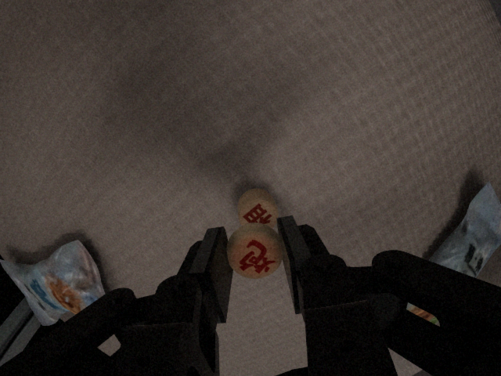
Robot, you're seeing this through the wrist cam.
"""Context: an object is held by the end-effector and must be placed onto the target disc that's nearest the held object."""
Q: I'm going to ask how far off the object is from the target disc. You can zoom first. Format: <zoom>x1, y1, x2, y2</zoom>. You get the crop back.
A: <zoom>180, 150, 300, 270</zoom>
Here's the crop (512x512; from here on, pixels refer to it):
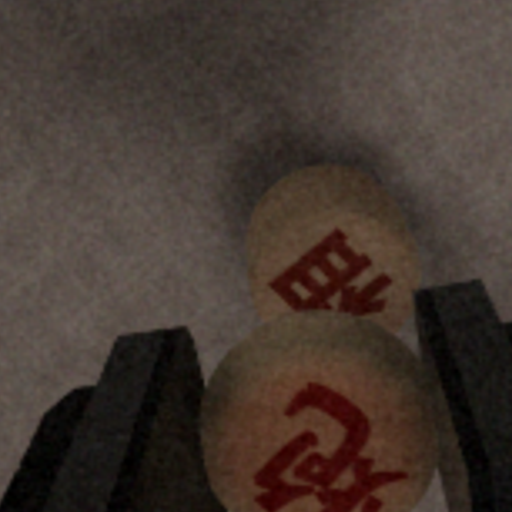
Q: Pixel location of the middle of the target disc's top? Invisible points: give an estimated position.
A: (334, 290)
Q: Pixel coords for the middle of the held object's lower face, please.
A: (319, 407)
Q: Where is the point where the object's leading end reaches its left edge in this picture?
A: (209, 409)
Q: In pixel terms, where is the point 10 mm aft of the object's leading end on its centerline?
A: (320, 452)
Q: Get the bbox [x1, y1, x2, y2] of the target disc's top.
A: [251, 215, 418, 361]
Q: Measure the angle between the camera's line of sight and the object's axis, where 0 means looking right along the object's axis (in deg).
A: 27
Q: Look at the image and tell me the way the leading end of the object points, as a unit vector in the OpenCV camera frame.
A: [0.01, -0.23, 0.97]
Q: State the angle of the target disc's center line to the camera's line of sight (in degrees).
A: 28
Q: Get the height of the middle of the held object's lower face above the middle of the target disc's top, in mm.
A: 35.6
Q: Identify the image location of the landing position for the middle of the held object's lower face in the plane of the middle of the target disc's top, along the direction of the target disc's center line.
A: (318, 260)
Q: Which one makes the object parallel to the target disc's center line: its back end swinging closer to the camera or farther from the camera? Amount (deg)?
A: 8 degrees farther
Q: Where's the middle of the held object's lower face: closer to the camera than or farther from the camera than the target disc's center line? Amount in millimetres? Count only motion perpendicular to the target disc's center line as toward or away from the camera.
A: 4.8 mm closer
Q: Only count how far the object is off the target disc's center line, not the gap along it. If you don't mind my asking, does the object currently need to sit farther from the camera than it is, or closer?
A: farther
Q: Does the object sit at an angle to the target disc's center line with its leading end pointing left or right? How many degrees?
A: 0 degrees
